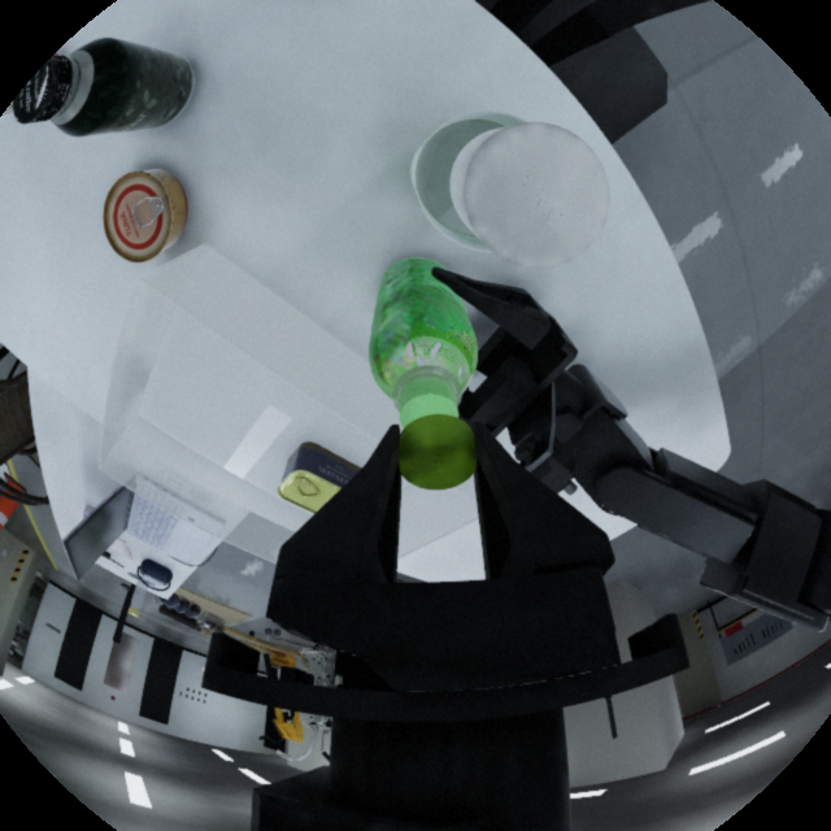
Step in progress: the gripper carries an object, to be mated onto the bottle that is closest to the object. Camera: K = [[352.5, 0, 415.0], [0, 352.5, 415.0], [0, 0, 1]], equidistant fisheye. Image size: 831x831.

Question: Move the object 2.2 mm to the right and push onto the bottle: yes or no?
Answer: No. That move goes the wrong way. Shift the object 2.2 mm to the left. Then push it straight on.

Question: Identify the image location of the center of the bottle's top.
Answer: [429, 417]

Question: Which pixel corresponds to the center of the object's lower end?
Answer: [436, 442]

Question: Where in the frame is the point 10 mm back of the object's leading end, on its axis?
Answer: [438, 461]

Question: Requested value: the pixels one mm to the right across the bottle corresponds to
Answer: 2.3

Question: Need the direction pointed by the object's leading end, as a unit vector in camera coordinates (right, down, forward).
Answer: [-0.01, -0.67, 0.74]

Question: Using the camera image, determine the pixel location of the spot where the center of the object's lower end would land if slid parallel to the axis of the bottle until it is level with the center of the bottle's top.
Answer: [434, 416]

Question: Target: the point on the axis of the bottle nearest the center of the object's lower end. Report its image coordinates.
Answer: [431, 443]
